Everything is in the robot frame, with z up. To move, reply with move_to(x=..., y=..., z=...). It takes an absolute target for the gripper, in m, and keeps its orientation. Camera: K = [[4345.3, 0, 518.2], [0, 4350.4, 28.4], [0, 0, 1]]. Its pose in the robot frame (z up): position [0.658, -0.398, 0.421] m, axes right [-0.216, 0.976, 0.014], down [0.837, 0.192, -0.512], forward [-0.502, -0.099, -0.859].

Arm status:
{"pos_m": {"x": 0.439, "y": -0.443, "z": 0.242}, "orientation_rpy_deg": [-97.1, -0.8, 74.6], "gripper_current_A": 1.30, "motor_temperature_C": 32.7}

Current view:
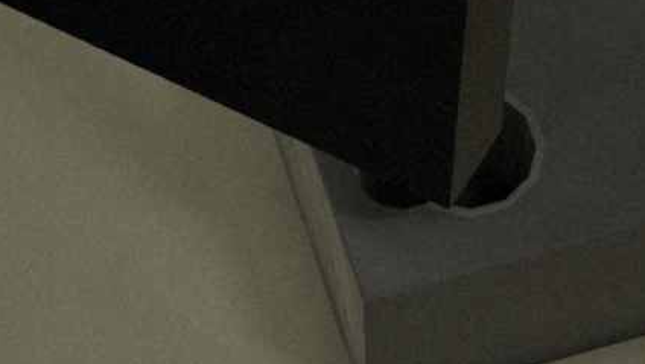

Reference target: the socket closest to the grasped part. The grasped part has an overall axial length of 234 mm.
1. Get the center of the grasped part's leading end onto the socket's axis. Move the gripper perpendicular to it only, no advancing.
move_to(x=0.432, y=-0.438, z=0.242)
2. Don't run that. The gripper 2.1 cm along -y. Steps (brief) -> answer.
Now at {"x": 0.439, "y": -0.443, "z": 0.242}
Move by {"x": 0.000, "y": -0.021, "z": 0.000}
x: 0.439 + 0.000 = 0.439
y: -0.443 - 0.021 = -0.464
z: 0.242 + 0.000 = 0.242
Final answer: move_to(x=0.439, y=-0.464, z=0.242)
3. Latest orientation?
[-97.1, -0.8, 74.6]
